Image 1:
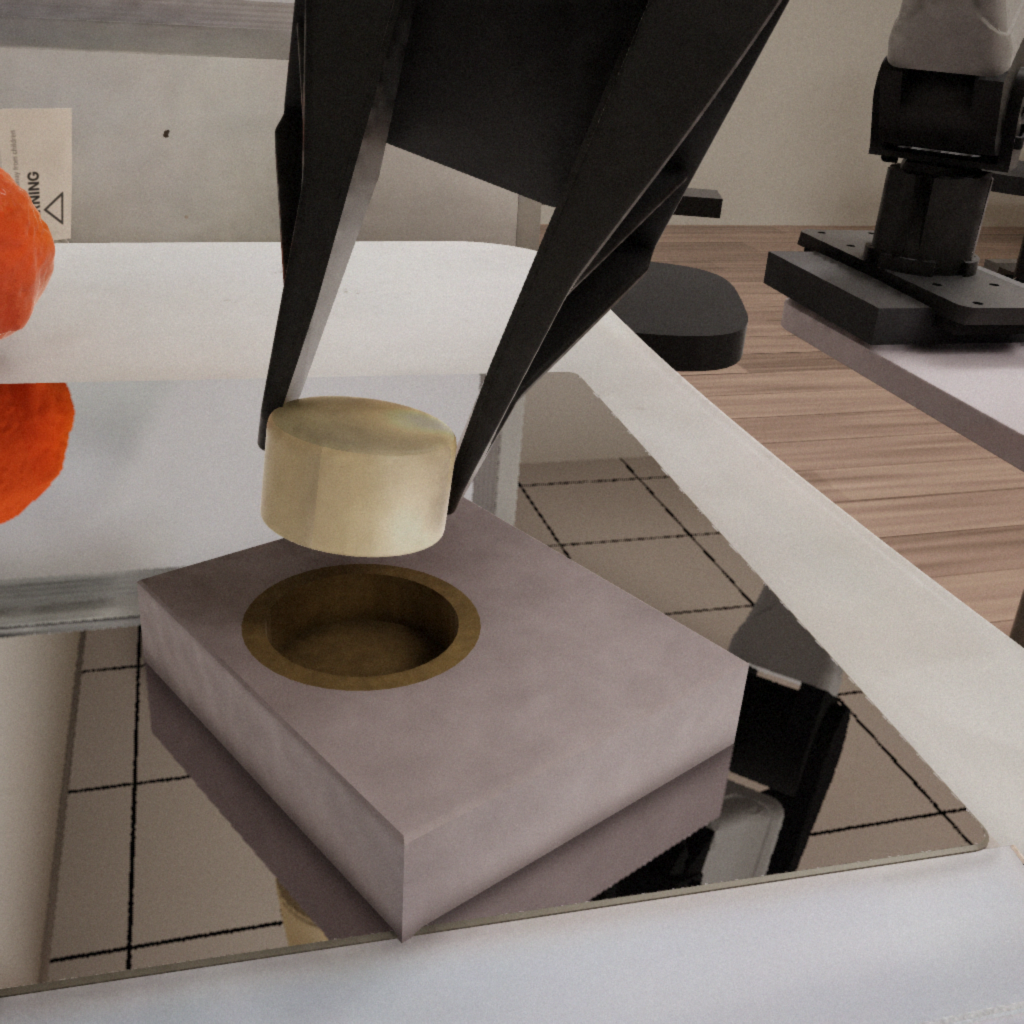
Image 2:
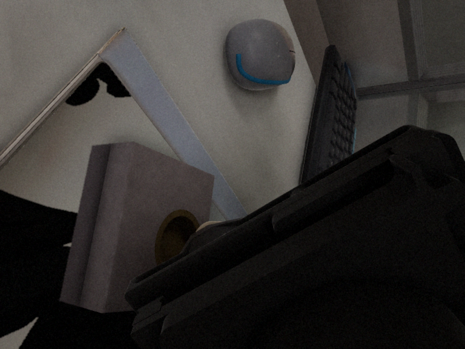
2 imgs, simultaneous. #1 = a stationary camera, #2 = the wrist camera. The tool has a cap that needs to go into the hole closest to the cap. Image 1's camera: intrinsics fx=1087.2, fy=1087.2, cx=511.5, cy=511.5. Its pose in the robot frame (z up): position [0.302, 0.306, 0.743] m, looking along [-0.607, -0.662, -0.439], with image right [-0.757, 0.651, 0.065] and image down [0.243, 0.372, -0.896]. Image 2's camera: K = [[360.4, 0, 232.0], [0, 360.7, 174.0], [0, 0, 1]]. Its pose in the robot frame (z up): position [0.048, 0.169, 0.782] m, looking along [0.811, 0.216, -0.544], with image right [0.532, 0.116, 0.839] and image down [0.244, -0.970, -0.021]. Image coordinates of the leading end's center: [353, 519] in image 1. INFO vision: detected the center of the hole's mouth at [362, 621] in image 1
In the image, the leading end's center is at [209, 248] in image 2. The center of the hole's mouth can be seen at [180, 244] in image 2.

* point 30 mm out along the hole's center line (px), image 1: [363, 462]
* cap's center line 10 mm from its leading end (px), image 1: [359, 462]
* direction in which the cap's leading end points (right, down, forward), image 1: [-0.16, 0.92, 0.35]
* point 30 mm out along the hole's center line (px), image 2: [222, 249]
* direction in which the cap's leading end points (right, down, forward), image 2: [-0.76, 0.05, 0.64]
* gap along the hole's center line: 20.2 mm
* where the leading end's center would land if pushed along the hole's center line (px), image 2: [182, 245]
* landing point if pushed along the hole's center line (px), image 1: [353, 624]
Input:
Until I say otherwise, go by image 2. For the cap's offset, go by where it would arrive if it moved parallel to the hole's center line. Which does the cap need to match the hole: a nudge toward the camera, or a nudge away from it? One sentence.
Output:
It needs a nudge toward the camera.
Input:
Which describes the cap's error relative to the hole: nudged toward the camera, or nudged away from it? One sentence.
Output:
It's nudged away from the camera.
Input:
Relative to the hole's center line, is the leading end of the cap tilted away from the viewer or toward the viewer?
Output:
away
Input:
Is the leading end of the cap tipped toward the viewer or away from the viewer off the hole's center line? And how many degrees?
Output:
7° away
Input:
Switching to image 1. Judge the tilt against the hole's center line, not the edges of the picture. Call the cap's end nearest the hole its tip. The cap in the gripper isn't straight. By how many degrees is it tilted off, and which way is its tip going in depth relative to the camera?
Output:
4°, tip toward the camera
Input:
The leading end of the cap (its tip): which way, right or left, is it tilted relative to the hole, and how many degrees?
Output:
Left, 6°
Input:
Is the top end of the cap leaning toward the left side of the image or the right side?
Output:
Right side
